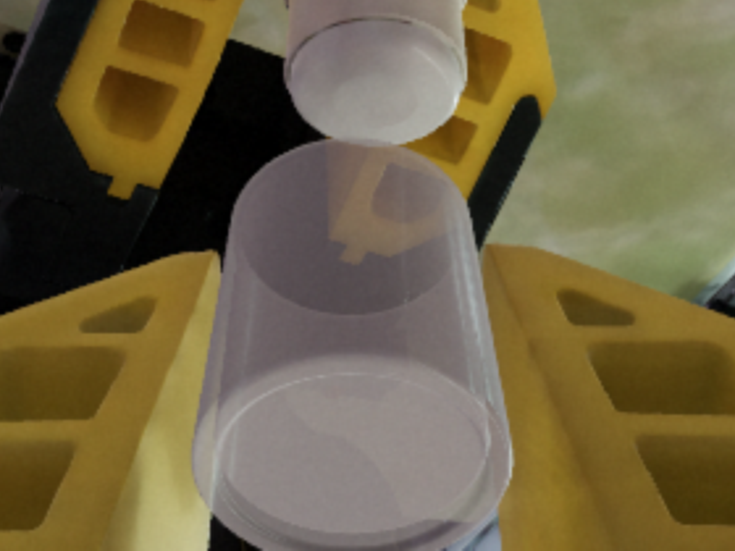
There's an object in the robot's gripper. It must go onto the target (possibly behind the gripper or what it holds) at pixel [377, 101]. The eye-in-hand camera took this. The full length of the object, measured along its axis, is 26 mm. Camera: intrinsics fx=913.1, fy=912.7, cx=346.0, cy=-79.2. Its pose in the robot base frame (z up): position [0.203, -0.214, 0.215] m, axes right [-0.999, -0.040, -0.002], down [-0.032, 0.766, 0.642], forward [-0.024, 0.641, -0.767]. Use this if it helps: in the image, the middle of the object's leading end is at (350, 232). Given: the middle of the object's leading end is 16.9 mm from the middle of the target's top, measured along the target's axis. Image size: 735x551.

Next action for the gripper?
Swing the object's rear end 15° away from the viewer, pivoting on its leading end. Move the object 3.2 mm to the right. Then slide it straight on.

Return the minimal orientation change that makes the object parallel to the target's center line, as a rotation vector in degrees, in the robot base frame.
[-15, -1, 0]

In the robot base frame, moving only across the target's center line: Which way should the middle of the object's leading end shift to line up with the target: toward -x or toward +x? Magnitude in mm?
-x, 3.1 mm

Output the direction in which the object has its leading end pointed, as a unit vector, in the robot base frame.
[-0.01, 0.26, -0.96]

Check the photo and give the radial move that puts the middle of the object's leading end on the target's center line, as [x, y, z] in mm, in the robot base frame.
[-3.1, -0.8, 0.0]

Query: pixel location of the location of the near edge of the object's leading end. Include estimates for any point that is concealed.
(348, 135)

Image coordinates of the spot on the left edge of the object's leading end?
(230, 234)

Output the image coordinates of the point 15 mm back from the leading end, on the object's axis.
(351, 352)

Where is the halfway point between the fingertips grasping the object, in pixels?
(352, 290)

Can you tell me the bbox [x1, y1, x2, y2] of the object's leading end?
[230, 135, 470, 319]

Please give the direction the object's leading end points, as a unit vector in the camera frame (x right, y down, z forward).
[0.00, -0.42, 0.91]

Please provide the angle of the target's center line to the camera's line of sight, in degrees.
51°

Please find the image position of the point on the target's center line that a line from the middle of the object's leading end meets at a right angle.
(380, 229)

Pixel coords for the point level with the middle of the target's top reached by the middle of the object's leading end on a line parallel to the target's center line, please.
(350, 105)

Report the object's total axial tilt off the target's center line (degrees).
15°
